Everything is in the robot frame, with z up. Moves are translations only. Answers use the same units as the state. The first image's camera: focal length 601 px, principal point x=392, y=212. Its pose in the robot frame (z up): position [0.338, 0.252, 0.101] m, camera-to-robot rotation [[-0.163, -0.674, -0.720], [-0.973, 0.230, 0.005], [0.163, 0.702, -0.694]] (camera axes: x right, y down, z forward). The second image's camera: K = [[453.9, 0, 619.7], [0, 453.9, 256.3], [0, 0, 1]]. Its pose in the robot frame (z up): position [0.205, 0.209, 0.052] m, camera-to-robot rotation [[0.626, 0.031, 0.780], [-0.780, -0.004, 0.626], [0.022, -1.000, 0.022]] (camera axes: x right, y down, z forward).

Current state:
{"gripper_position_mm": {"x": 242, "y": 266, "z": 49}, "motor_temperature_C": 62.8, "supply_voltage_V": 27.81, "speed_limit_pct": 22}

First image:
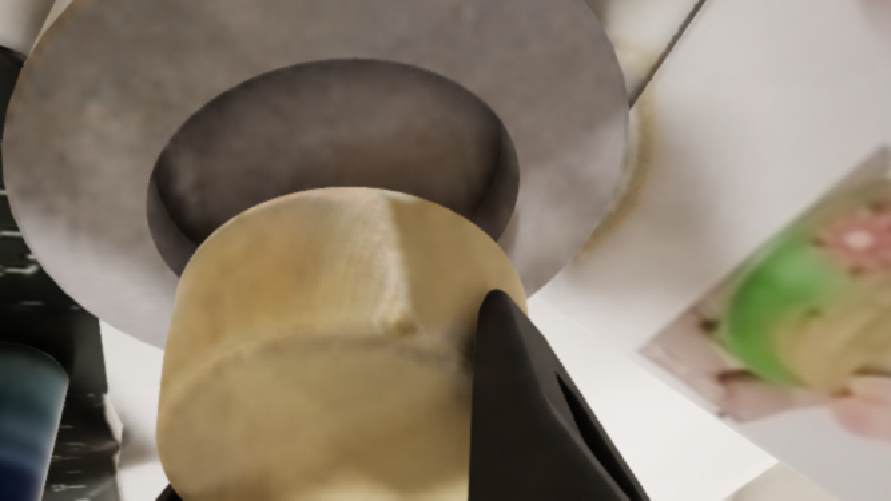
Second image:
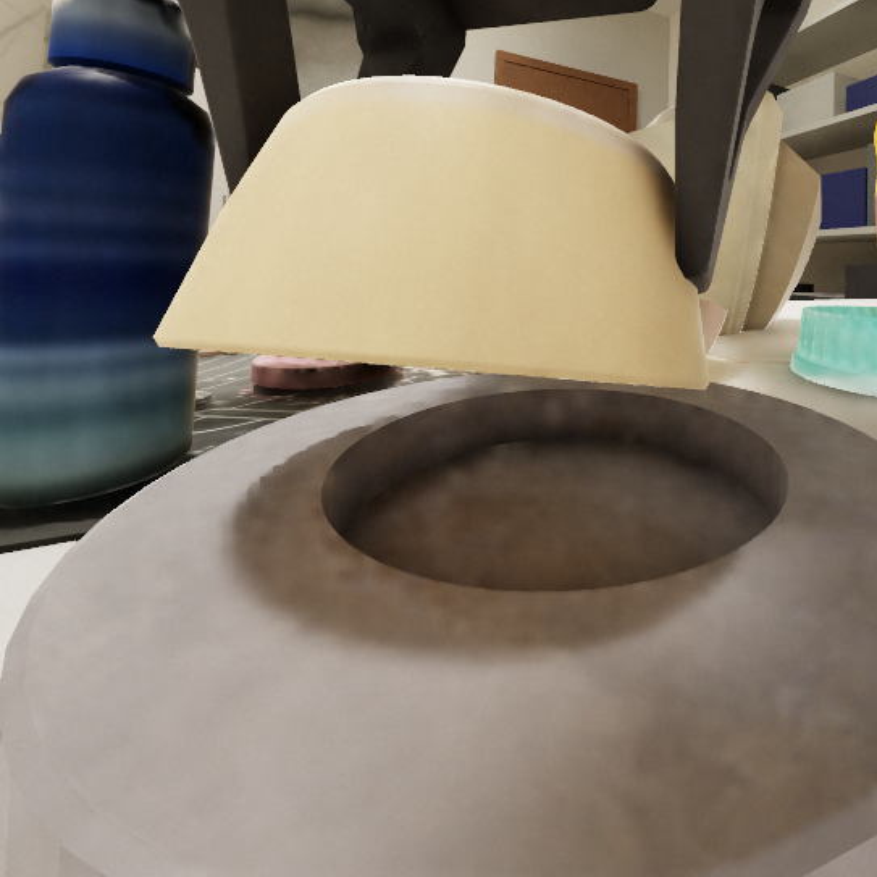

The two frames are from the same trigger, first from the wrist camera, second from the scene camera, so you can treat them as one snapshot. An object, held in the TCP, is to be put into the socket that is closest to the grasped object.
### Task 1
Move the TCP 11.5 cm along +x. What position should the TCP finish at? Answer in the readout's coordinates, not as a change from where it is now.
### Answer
{"x": 357, "y": 266, "z": 49}
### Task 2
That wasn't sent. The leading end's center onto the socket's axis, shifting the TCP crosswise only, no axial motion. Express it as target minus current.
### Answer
{"x": 16, "y": -3, "z": 0}
